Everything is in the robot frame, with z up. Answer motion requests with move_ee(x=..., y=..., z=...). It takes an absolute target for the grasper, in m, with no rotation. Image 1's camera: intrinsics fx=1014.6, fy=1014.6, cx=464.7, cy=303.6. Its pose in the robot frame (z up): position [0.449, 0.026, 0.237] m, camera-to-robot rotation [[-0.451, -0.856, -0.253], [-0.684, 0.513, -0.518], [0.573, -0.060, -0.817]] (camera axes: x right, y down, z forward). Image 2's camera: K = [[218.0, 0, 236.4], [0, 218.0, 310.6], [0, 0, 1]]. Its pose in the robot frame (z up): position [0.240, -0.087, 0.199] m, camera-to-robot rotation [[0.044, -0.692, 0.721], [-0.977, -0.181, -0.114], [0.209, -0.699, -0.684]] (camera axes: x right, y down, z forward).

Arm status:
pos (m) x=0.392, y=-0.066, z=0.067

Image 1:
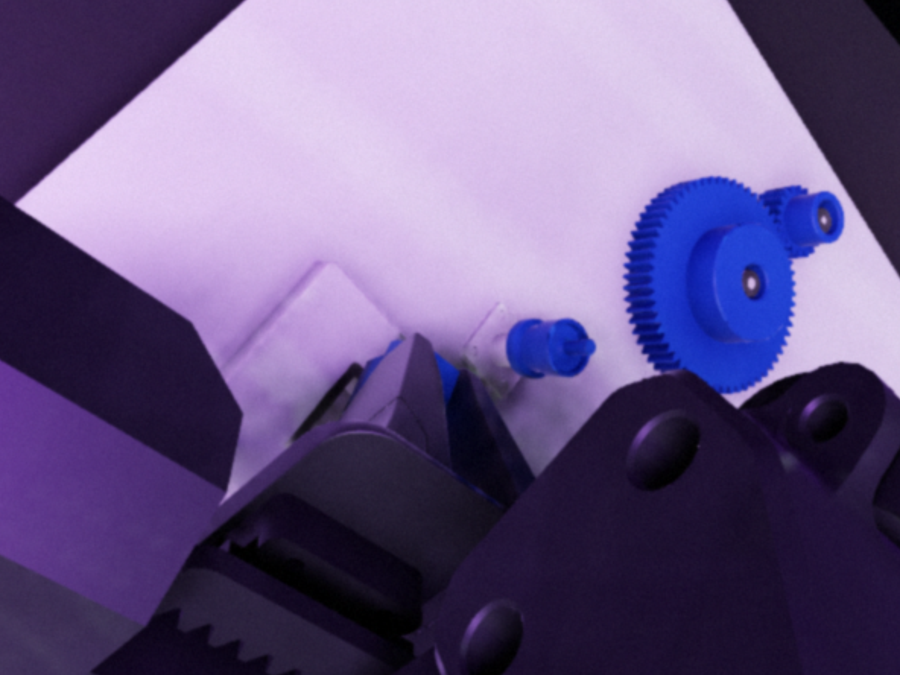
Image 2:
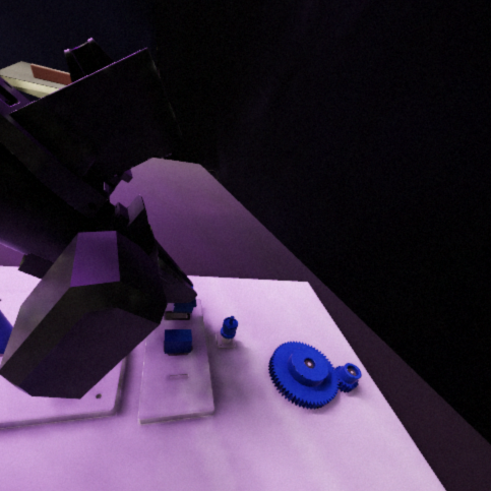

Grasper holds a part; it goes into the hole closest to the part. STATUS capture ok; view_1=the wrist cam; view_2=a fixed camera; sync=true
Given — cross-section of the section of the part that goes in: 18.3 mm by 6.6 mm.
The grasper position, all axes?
x=0.392, y=-0.066, z=0.067
